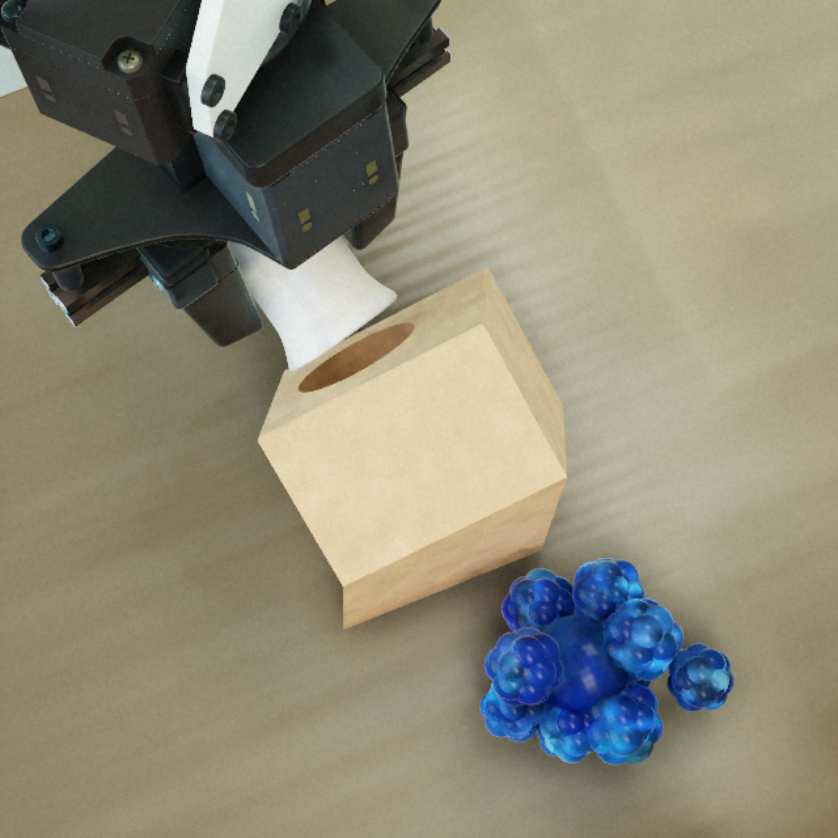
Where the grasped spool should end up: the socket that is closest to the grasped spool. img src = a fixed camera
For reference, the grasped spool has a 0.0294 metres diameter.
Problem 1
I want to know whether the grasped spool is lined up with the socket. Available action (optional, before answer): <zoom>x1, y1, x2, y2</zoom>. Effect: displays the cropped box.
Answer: <zoom>230, 220, 480, 470</zoom>
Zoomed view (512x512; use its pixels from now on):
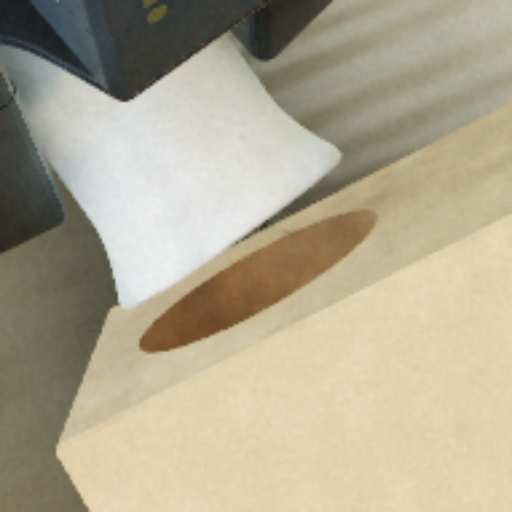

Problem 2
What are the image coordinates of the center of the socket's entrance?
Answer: (258, 280)

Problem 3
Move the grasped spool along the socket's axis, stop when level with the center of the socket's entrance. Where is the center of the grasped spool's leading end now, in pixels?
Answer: (258, 276)

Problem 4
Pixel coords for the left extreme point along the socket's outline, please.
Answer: (139, 347)

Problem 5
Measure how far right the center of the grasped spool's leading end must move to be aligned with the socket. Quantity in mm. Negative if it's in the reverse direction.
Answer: -0.3

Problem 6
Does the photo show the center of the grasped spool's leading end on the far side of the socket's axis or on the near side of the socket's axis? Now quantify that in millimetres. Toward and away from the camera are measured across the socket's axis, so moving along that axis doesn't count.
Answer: 2.0 mm to the far side

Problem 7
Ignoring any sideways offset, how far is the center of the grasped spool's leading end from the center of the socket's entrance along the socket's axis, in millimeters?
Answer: 5.4 mm

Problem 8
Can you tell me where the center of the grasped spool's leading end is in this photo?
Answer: (234, 234)

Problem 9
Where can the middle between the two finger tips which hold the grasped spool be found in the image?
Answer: (95, 50)

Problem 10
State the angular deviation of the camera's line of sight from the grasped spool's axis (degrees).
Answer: 87

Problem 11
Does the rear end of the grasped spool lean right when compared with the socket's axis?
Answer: no

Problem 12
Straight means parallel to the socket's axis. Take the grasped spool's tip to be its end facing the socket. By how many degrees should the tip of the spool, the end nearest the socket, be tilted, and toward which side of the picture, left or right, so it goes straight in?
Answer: 6° to the left

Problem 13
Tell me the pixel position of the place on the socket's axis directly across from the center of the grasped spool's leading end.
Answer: (234, 238)

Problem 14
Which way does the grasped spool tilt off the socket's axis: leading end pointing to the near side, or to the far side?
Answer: near side

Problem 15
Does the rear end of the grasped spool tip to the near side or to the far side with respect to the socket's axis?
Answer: far side
